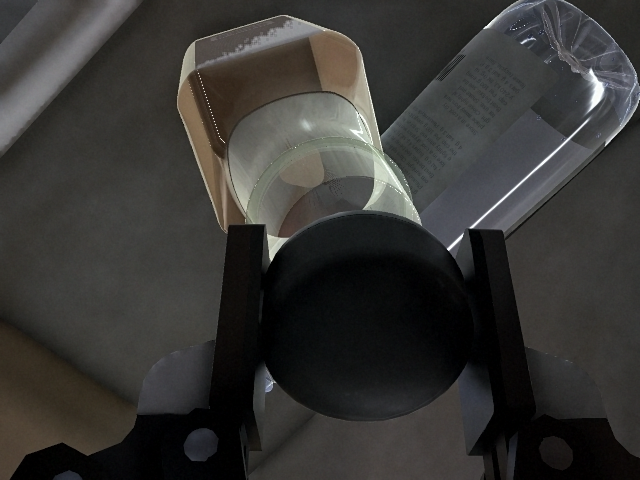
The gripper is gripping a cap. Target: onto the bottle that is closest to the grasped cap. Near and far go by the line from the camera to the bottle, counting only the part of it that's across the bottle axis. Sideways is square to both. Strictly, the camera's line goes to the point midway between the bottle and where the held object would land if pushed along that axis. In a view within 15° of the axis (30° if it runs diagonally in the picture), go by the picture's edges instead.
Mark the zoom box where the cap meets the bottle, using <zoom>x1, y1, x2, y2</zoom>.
<zoom>150, 80, 510, 440</zoom>
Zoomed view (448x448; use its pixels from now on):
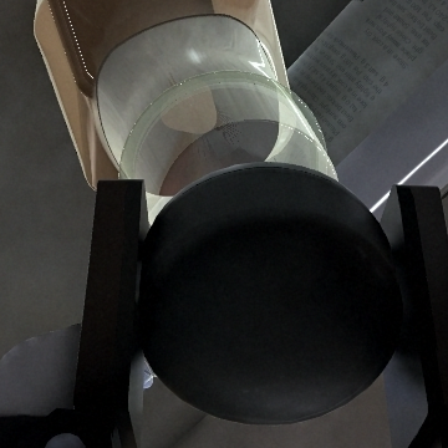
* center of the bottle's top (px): (251, 211)
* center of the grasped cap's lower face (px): (263, 271)
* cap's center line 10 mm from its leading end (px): (267, 307)
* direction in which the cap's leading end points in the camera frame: [0.00, -0.46, 0.89]
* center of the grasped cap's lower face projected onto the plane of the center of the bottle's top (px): (255, 256)
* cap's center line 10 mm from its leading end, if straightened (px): (279, 302)
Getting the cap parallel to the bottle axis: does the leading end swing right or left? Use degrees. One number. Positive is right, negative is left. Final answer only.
-11
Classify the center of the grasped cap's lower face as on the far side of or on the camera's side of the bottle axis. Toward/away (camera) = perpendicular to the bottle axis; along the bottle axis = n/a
far side
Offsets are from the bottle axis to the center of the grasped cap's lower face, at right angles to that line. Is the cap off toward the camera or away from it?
away
